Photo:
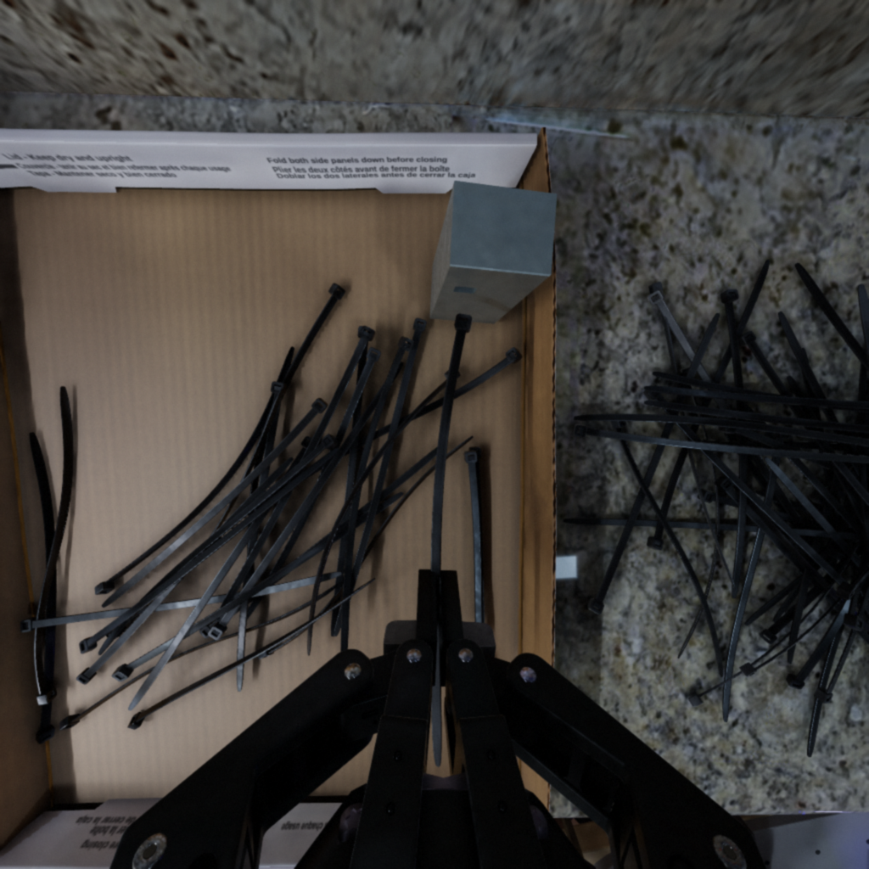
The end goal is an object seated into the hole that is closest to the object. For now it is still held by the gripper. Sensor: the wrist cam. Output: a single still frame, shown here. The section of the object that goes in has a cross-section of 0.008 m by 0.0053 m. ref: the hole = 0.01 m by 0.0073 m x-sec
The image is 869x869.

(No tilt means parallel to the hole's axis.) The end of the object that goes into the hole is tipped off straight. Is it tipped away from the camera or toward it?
away
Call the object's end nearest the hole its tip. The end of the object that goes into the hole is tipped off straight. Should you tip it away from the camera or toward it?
toward
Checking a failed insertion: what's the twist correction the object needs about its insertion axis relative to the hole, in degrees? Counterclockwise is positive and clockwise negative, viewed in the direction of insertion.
-14°
